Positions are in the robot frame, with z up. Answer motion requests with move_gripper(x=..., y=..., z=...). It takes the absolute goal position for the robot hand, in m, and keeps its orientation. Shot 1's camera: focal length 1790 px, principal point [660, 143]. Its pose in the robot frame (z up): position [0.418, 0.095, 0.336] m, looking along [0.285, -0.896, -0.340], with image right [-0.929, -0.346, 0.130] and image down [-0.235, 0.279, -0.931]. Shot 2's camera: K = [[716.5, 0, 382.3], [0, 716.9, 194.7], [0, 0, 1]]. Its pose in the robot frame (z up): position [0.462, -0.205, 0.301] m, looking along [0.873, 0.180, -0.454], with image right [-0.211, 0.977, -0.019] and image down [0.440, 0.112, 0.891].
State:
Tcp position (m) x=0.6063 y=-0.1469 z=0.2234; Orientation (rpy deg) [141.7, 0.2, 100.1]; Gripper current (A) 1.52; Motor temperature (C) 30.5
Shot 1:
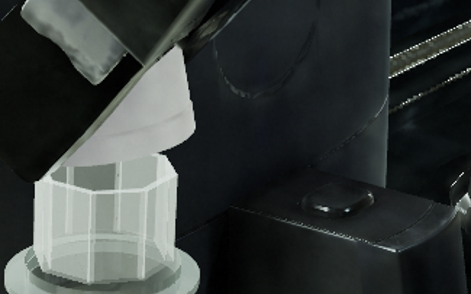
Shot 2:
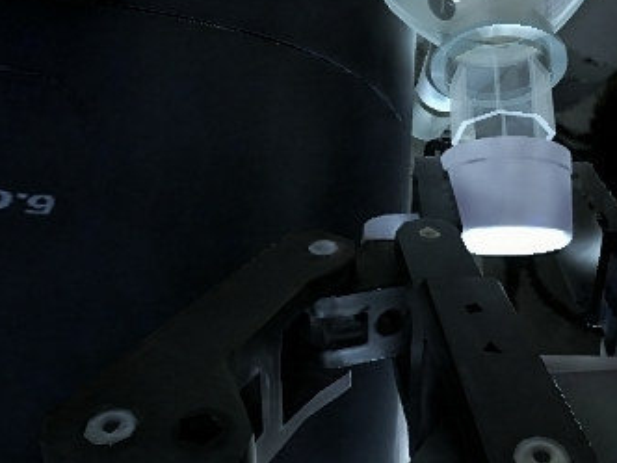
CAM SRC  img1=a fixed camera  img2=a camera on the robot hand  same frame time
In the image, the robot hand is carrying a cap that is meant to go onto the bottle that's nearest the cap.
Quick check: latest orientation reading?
[141.7, 0.2, 100.1]

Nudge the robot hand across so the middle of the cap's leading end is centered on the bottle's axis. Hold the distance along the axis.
move_gripper(x=0.6067, y=-0.1469, z=0.2234)
